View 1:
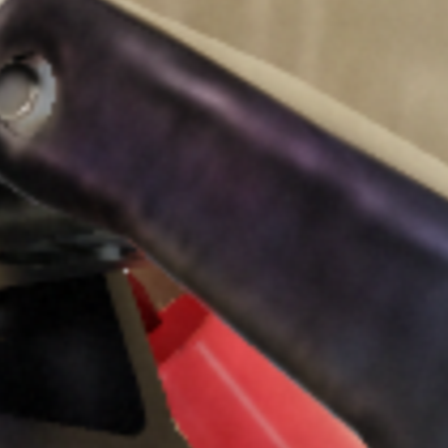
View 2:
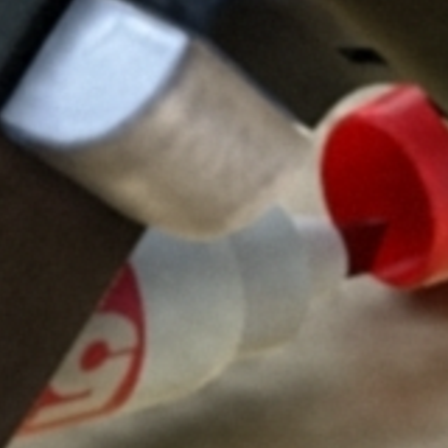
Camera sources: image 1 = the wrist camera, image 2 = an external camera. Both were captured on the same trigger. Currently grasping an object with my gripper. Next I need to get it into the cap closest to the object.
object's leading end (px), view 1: (152, 325)
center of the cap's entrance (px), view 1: (161, 338)
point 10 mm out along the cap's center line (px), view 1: (95, 257)
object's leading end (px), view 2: (380, 233)
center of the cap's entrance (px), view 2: (379, 201)
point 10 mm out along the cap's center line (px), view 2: (286, 241)
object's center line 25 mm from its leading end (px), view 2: (139, 286)
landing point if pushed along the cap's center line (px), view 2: (388, 229)
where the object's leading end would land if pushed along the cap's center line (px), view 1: (158, 332)

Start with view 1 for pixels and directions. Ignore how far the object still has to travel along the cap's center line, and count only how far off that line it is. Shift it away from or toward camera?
Toward

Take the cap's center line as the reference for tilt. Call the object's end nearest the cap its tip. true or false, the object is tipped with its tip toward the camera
false

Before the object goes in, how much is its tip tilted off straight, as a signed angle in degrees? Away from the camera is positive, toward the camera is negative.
+9°
